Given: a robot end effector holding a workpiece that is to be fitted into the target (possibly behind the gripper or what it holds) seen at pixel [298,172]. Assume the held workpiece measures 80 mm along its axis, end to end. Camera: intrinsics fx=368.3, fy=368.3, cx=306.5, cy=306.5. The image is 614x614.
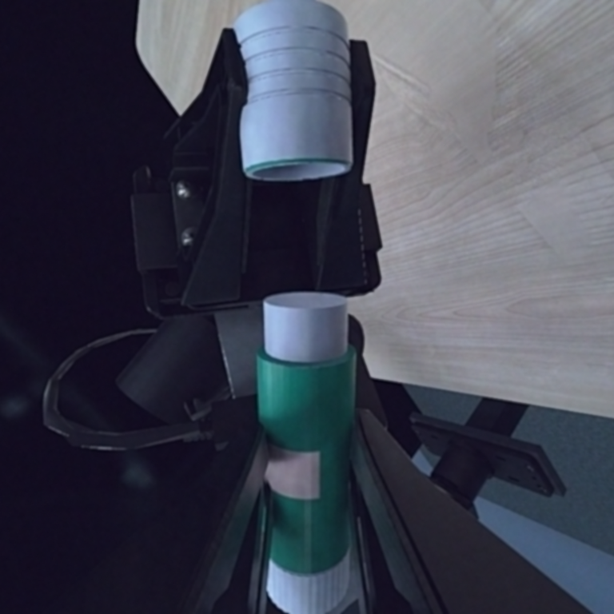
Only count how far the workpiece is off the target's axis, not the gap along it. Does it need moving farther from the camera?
Yes.
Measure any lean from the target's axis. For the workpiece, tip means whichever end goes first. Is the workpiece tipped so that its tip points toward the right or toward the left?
Its tip points toward the right.
